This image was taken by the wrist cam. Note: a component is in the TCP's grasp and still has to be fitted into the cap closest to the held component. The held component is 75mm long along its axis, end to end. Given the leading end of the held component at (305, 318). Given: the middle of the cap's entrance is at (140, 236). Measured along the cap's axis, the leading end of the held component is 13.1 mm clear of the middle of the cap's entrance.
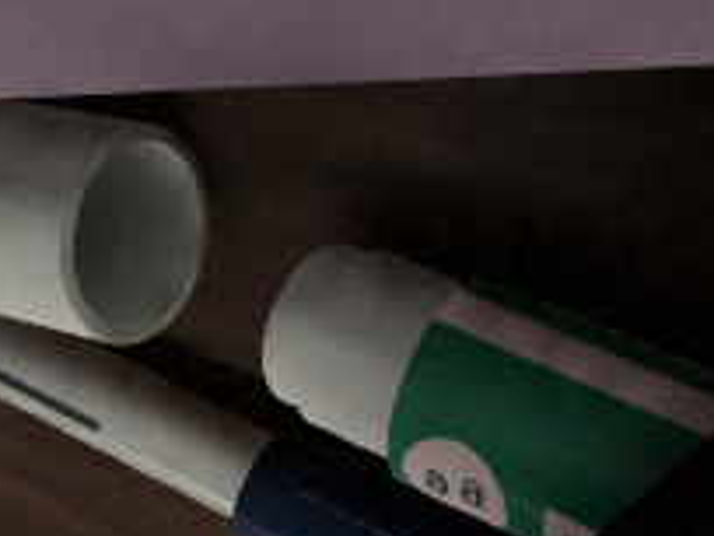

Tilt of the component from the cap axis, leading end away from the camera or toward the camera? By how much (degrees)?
Toward, 8.8°
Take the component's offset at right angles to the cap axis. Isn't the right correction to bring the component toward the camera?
Yes
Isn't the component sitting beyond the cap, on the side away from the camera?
Yes
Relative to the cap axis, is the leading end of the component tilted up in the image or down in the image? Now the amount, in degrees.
Up, 10.0°
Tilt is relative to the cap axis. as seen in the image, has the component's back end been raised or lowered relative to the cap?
it's been lowered.
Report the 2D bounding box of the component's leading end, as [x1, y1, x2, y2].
[257, 238, 351, 395]
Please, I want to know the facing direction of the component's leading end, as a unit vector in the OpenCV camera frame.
[-0.86, -0.40, 0.31]
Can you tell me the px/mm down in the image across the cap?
11.5
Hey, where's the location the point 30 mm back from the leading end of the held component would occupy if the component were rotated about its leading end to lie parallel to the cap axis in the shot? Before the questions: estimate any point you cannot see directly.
(604, 387)
